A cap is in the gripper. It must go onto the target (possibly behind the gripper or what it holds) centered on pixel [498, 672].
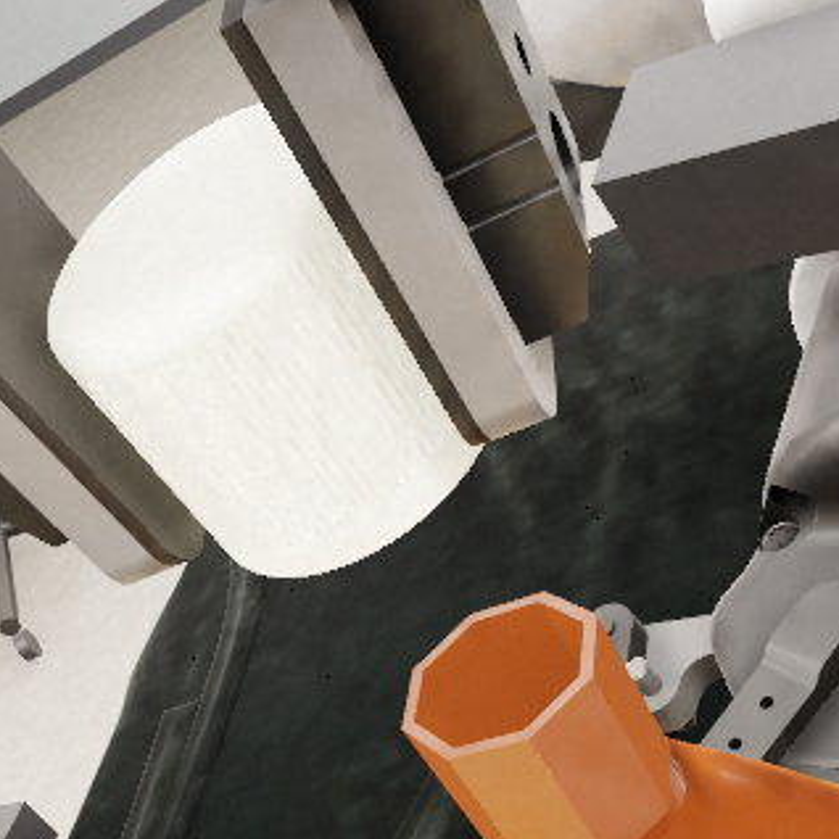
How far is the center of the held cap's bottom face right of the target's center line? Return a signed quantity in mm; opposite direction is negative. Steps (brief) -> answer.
Leading end at (352, 450), target at (498, 672)
Gap along the axis ≈ 30.2 mm
Pushed straight on, it lands at (496, 673)
Its miss has a component of 2.4 px left
Scale that way ≈ 9.63 px/mm
Offset = 2.4 / 9.63 = 0.2 mm
So: -0.2
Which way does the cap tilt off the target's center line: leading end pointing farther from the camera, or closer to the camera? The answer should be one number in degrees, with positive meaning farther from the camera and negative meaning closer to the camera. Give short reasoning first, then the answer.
If it were straight, the cap would be seen about 64° from end-on
It's seen about 57° from end-on
Its rear end leans 64 - 57 = 7° closer to the camera, so its leading end points farther from the camera
So: 7
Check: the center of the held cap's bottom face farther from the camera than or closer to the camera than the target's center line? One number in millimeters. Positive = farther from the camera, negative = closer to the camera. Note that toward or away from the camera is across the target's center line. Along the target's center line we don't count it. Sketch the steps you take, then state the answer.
Leading end at (352, 450), target at (498, 672)
Gap along the axis ≈ 30.2 mm
Pushed straight on, it lands at (496, 673)
Its miss has a component of 0.4 px closer to the camera
Scale that way ≈ 5.77 px/mm
Offset = 0.4 / 5.77 = 0.1 mm
So: -0.1
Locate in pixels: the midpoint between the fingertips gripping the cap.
(296, 383)
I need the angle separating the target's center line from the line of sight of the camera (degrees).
53
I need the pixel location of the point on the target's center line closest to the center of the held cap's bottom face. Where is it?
(354, 448)
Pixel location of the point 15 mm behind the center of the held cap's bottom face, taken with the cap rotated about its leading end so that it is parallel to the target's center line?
(261, 310)
